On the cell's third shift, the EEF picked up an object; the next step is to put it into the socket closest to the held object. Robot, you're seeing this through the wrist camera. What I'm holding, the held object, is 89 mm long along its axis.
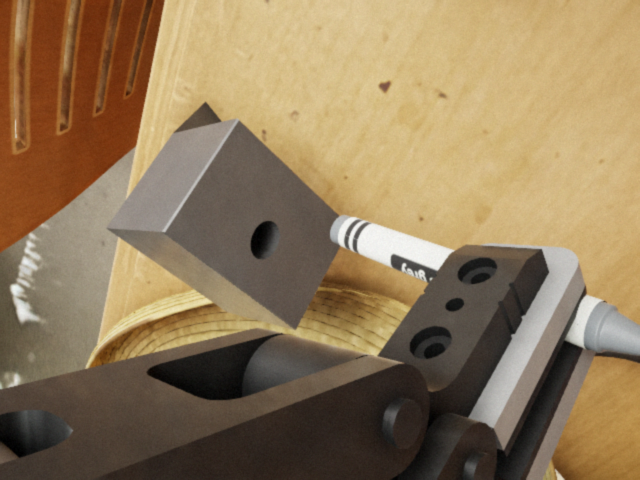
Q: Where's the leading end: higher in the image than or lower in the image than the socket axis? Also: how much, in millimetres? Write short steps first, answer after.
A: Leading end at (338, 228), socket at (265, 240)
Gap along the axis ≈ 27.4 mm
Pushed straight in, it lands at (280, 226)
Its miss has a component of 14.6 px up in the image
Scale that way ≈ 3.28 px/mm
Offset = 14.6 / 3.28 = 4.5 mm
Final answer: Higher, 4.5 mm
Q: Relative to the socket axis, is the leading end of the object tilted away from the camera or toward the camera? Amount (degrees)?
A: Away, 6°
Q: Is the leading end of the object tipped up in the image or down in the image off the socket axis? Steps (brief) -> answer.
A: Leading end at (338, 228)
50 mm back along its center line: (475, 278)
If it were straight, that would be at (497, 234)
The difference has a component of 45.7 px down in the image
At about 4.91 px/mm, that's 45.7 / 4.91 = 9.3 mm
Its tail end leans asin(9.3 / 50) = 11° that way, so its leading end points up in the image
Final answer: Up
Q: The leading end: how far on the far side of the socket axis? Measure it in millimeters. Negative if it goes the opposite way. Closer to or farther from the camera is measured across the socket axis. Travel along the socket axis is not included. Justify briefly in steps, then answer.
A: Leading end at (338, 228), socket at (265, 240)
Gap along the axis ≈ 27.4 mm
Pushed straight in, it lands at (280, 226)
Its miss has a component of 14.6 px away from the camera
Scale that way ≈ 2.71 px/mm
Offset = 14.6 / 2.71 = 5.4 mm
Final answer: +5.4
